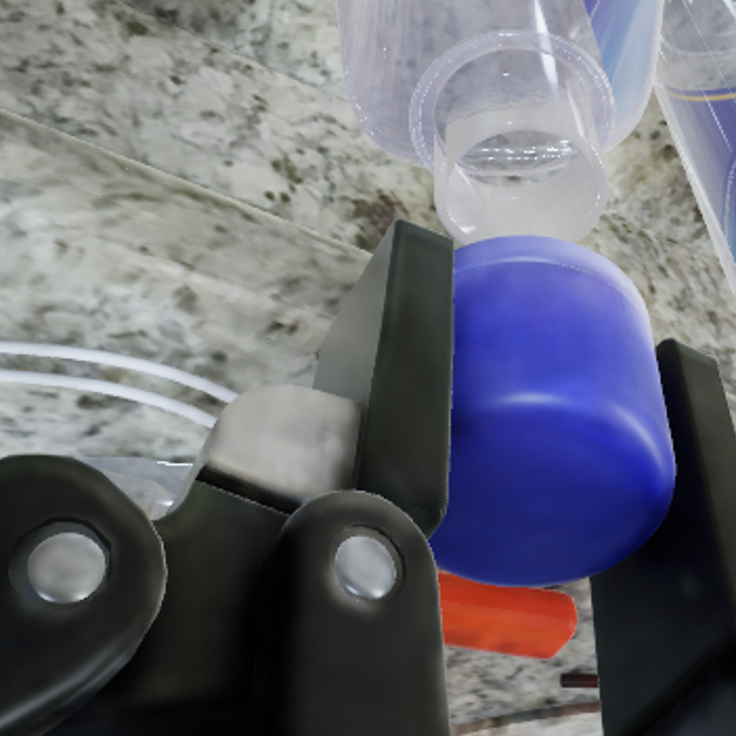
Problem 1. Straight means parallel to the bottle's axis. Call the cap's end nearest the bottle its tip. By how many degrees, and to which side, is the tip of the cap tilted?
3° to the right

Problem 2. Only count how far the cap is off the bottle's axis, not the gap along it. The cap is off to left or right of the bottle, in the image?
Left

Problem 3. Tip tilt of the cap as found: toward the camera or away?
As found, the tip is tilted 3° away from the camera.

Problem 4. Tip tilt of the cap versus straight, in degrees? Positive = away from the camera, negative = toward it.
+3°
